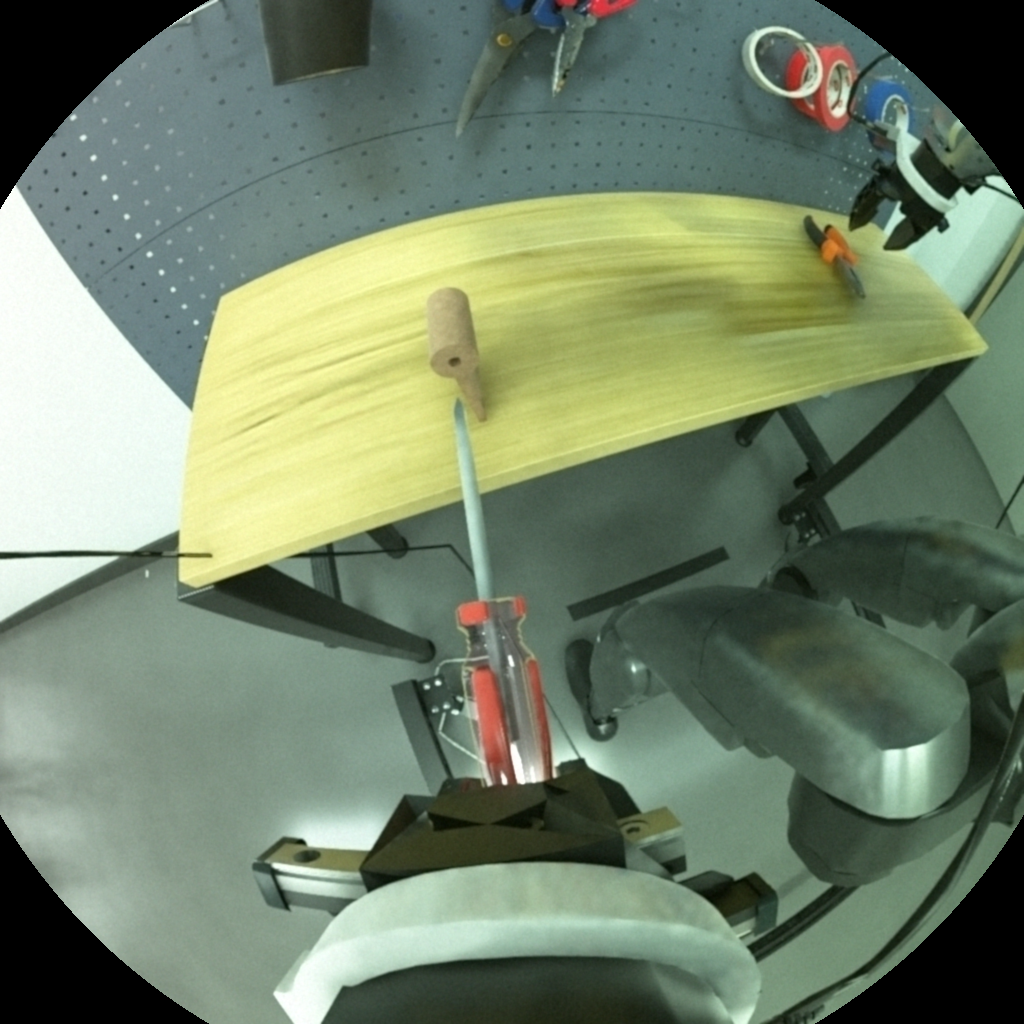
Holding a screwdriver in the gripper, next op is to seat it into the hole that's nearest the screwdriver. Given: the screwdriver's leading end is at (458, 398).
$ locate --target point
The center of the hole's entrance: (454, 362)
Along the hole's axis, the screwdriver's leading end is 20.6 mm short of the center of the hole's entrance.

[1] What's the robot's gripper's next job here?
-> Swing the screwdriver's back end 7.2° towards the camera, pivoting on its leading end. Shift the screwdriver 0.6 mm right. Then push it straight in.

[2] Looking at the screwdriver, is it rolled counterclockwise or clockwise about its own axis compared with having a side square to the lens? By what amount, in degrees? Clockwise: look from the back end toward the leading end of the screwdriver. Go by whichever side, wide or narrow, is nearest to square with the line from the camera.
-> Unclear from this view: probably between 11.0° clockwise and 18.0° counterclockwise. I'd look again from closer, or from another side.

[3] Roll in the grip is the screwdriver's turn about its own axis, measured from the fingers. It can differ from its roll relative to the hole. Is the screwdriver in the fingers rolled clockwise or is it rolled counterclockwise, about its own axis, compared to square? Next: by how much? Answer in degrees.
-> Unclear from this view: somewhere between 0.0° and 30.0° counterclockwise. I'd look again from closer, or from another side.
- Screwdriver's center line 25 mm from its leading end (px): (465, 453)
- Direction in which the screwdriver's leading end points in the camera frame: [-0.17, -0.95, 0.27]
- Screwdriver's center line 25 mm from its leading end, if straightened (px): (465, 449)
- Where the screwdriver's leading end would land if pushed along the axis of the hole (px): (453, 362)
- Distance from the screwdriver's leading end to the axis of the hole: 0.6 mm
